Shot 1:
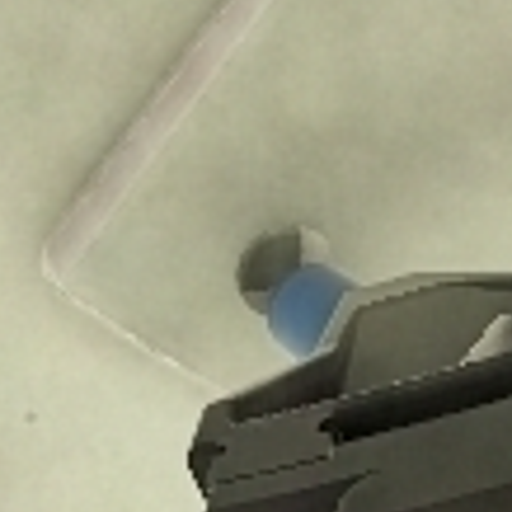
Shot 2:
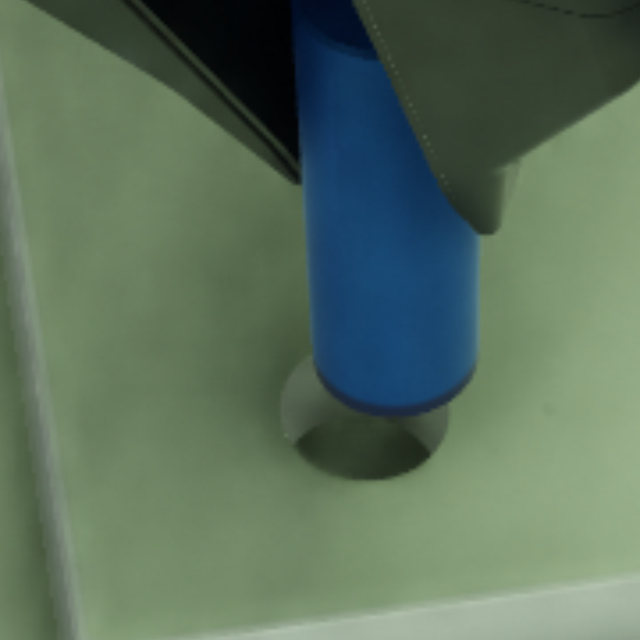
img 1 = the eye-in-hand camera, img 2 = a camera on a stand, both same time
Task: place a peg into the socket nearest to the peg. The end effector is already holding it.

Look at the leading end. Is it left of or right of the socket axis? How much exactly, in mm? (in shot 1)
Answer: 0.5 mm right

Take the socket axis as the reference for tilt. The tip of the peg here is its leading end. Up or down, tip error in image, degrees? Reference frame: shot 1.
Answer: Down 5°

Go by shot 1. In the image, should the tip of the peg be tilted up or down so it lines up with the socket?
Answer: up

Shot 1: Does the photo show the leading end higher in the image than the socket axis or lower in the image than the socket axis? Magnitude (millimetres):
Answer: 2.9 mm lower
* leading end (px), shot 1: (312, 309)
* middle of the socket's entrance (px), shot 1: (284, 272)
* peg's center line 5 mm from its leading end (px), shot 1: (324, 317)
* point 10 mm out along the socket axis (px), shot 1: (306, 290)
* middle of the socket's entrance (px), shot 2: (364, 409)
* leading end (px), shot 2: (395, 354)
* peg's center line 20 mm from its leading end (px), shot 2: (391, 218)
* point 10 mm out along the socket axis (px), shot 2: (368, 350)
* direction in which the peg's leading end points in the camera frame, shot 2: [0.06, 0.62, 0.78]
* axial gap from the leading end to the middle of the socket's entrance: 11.5 mm
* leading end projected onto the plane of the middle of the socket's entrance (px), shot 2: (390, 421)
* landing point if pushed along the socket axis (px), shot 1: (287, 287)
